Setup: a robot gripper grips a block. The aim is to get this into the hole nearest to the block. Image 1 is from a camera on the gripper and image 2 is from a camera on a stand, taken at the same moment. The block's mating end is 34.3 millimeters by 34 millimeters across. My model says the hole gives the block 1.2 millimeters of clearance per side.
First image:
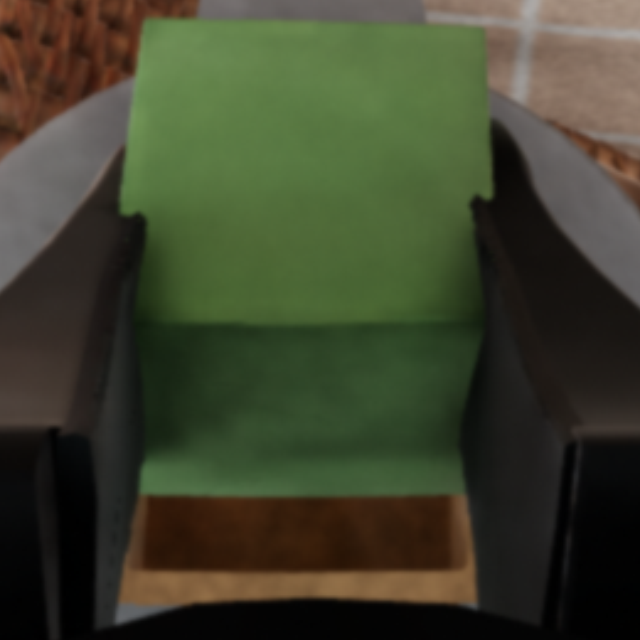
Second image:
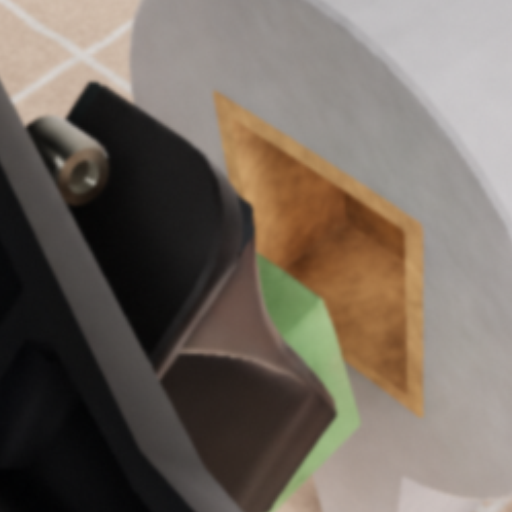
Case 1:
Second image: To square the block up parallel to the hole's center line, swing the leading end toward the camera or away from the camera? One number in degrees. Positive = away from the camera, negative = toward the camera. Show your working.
If it were straight, the block would be seen about 67° from end-on
It's seen about 74° from end-on
Its back end leans 74 - 67 = 7° away from the camera, so its leading end points toward the camera
Final answer: 7

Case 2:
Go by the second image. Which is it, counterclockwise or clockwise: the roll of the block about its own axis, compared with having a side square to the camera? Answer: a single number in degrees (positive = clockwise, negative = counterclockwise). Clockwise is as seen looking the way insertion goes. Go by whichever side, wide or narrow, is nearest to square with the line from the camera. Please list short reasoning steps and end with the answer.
Across its leading end, its midline runs from (197, 255) to (348, 365)
Square to the camera, that would run from (192, 226) to (345, 387)
So it's rolled about 35° counterclockwise
Final answer: -35

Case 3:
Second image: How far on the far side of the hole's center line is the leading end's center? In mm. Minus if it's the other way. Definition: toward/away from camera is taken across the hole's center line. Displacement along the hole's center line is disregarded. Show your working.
The second image: leading end at (269, 308), hole at (322, 261)
The first image: leading end at (309, 352), hole at (303, 406)
Let g be the gap along the axis, d the offset away from the second image's camera, and s the offset downward in the second image
s ≈ 1.0 mm
In the second image it looks 10.6 mm out along the axis: 0.9 g + 0.44 d = 10.6
In the first image it looks 5.7 mm out along the axis: 0.33 g + 0.76 d + 0.56 s = 5.7
Solving: g = 10.8 mm, d = 2.1 mm
Final answer: 2.1

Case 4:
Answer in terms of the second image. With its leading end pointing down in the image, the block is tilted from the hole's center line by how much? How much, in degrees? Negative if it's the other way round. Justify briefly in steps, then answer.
Leading end at (269, 308)
10 mm back along its center line: (222, 352)
If it were straight, that would be at (219, 344)
The difference has a component of 8.1 px down in the image
At about 6.74 px/mm, that's 8.1 / 6.74 = 1.2 mm
Its back end leans asin(1.2 / 10) = 7° that way, so its leading end points up in the image
Final answer: -7
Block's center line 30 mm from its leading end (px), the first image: (310, 188)
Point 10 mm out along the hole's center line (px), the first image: (305, 374)
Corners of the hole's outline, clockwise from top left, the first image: (149, 252), (462, 257), (470, 572), (127, 572)
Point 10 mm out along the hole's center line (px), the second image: (274, 296)
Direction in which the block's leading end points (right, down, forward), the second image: [0.68, -0.69, 0.25]
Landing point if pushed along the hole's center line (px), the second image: (321, 269)
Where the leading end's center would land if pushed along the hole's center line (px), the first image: (308, 387)

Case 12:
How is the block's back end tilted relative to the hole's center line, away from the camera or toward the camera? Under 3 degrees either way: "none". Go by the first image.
Away

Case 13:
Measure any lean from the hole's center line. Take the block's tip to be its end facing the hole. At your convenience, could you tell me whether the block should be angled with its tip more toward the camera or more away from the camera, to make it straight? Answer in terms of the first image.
Away

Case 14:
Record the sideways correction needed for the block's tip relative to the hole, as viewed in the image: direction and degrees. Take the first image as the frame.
Left, 2°

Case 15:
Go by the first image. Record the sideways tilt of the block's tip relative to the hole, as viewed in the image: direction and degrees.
Right, 2°
